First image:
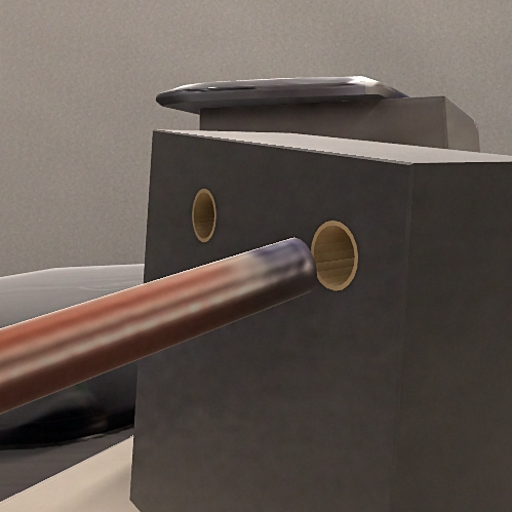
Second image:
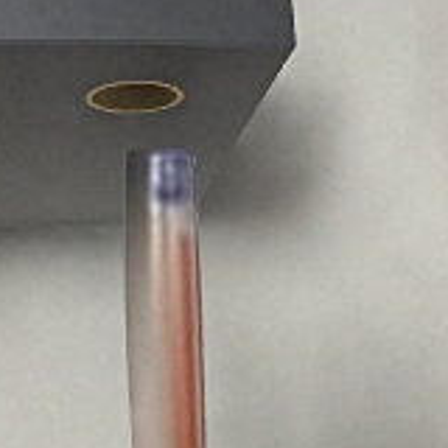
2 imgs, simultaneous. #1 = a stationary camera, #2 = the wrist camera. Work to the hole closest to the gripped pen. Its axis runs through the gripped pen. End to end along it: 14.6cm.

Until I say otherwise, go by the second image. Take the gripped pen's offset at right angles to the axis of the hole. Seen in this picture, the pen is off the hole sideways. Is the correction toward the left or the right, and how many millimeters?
Toward the left, 3.3 mm
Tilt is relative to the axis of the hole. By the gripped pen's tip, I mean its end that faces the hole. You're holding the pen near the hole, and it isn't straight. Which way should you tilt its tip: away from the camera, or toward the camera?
away
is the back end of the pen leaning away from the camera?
yes
